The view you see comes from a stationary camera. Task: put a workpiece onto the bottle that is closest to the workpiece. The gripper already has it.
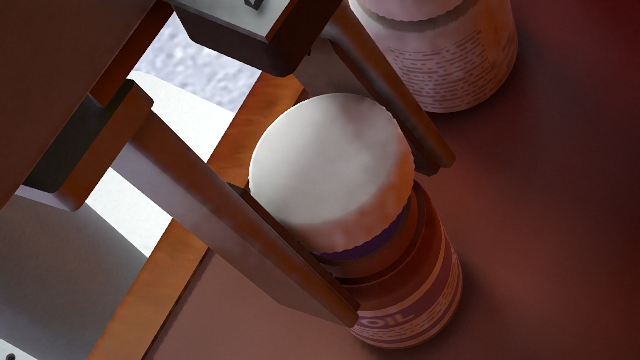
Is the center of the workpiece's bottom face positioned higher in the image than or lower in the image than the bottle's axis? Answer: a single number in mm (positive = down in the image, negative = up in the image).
-3
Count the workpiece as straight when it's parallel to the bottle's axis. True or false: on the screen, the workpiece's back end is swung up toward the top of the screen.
True
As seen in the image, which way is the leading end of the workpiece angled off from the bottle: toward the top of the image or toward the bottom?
bottom
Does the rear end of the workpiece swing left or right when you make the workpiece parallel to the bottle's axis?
Right
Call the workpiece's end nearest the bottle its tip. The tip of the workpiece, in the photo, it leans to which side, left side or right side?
right
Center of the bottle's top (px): (345, 203)
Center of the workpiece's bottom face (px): (338, 182)
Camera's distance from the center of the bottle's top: 31.2 cm
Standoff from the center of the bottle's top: 7 mm
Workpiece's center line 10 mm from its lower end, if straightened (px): (328, 166)
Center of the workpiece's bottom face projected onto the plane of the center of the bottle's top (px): (344, 193)
